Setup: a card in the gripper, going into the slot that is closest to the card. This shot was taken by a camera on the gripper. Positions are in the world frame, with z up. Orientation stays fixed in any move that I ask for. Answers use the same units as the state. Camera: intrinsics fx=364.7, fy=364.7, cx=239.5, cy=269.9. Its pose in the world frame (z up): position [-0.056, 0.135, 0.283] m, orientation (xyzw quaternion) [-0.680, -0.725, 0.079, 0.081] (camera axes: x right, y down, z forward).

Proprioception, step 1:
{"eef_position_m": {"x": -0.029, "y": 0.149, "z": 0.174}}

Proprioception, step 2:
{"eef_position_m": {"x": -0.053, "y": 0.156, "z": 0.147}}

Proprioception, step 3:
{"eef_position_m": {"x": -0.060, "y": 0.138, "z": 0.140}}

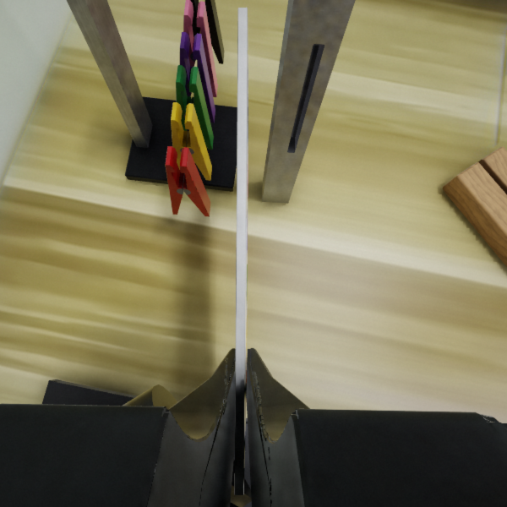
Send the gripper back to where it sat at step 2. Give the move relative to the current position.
{"x": 0.007, "y": 0.018, "z": 0.007}
